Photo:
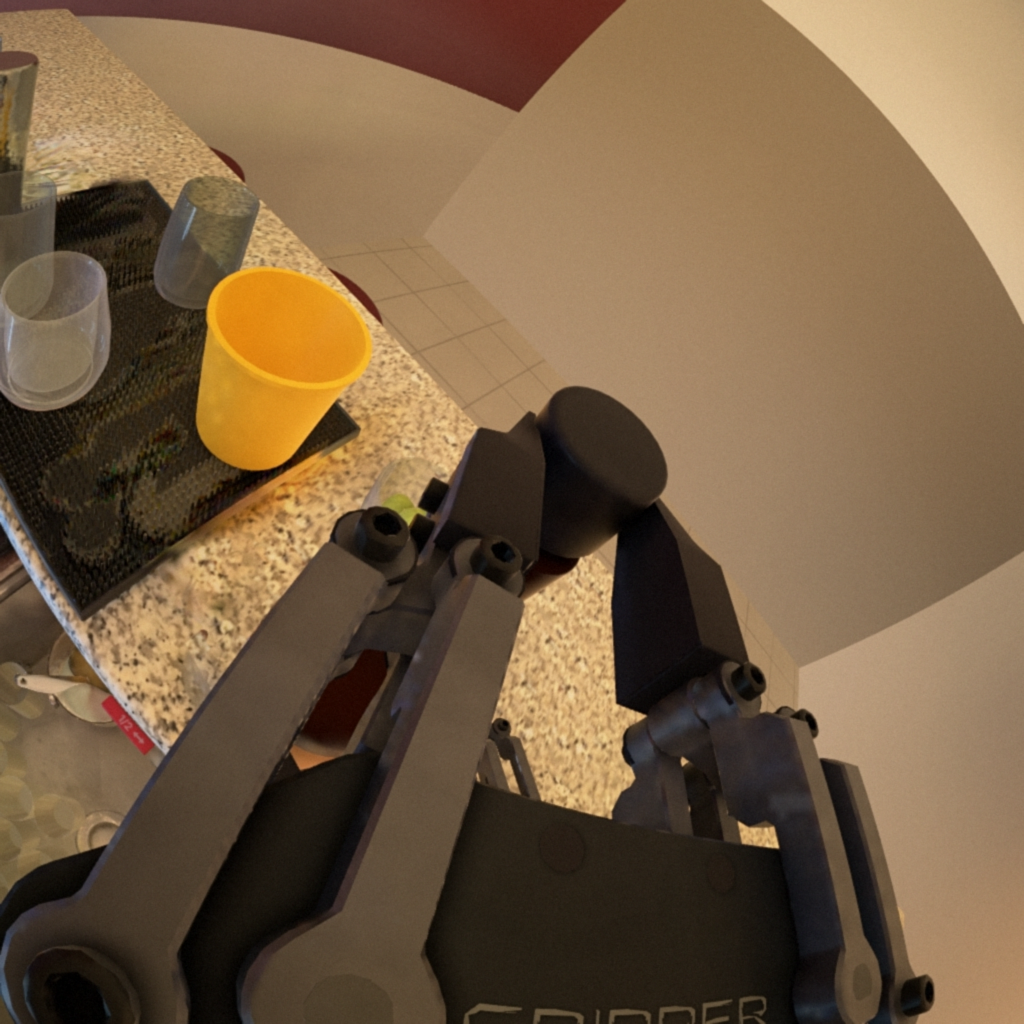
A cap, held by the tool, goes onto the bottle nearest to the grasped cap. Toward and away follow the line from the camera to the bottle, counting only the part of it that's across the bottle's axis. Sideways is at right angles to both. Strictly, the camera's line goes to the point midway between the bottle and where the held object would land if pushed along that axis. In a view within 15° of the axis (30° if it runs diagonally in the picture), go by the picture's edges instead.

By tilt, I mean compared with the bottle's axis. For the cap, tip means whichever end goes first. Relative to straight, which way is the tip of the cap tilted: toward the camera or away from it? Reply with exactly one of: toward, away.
away
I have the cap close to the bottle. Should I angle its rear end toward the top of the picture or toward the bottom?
Bottom
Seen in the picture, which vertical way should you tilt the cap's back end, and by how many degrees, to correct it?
Down, 7.2°
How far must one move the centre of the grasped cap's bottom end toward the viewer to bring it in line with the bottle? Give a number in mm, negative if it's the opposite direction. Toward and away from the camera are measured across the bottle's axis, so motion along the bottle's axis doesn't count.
4.4
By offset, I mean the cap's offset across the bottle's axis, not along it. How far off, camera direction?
4.4 mm too far from the camera.
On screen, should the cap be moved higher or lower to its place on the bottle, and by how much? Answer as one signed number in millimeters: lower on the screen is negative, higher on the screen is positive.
-1.6 mm
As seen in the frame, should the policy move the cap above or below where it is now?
Below
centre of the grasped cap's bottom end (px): (554, 500)
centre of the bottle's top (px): (540, 519)
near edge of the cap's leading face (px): (517, 529)
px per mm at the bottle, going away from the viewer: 2.6
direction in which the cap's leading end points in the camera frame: [-0.47, 0.54, 0.70]
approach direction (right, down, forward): [-0.61, 0.49, 0.63]
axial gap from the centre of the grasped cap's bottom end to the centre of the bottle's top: 3.2 mm
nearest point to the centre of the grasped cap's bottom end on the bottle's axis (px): (549, 512)
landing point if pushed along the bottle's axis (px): (545, 507)
